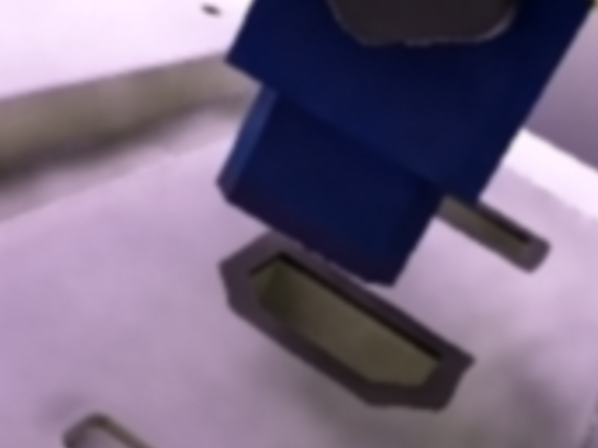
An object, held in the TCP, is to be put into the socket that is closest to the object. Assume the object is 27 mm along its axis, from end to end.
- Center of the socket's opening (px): (341, 322)
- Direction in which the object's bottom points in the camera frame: [-0.46, 0.83, 0.33]
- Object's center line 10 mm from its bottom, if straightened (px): (358, 123)
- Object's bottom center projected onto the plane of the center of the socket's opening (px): (270, 315)

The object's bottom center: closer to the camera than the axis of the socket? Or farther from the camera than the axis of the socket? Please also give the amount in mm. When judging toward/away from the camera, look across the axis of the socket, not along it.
4 mm closer

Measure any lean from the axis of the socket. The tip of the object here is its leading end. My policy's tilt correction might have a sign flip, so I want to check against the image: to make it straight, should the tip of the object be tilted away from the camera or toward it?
The tip should be tilted away from the camera.

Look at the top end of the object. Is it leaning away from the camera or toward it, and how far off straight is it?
Away from the camera, 4 degrees

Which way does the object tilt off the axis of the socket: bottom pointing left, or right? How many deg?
3° left

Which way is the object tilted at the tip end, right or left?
Left
